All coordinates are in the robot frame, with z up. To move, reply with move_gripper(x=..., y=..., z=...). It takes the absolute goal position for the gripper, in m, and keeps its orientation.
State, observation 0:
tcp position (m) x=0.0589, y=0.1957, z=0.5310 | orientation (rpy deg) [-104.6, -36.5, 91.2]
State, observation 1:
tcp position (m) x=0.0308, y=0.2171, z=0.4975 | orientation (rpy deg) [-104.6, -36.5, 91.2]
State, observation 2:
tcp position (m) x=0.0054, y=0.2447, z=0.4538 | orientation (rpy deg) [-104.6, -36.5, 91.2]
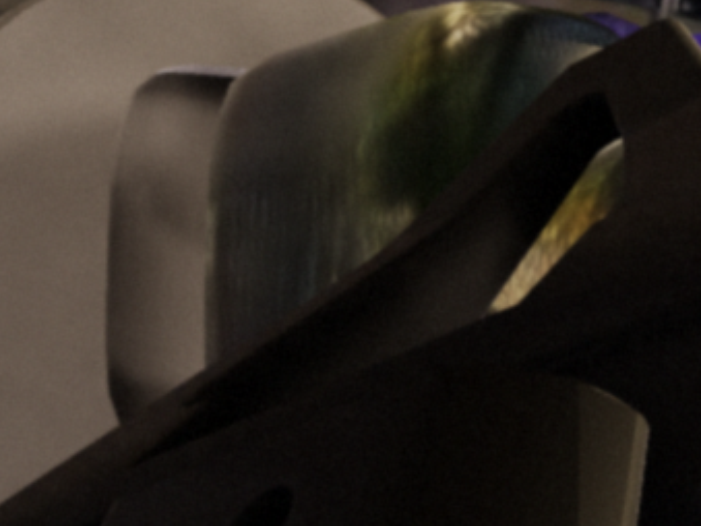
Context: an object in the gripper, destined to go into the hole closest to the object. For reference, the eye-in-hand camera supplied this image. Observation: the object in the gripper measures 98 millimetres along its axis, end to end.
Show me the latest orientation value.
[-104.6, -36.5, 91.2]
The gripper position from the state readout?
x=0.0054, y=0.2447, z=0.4538
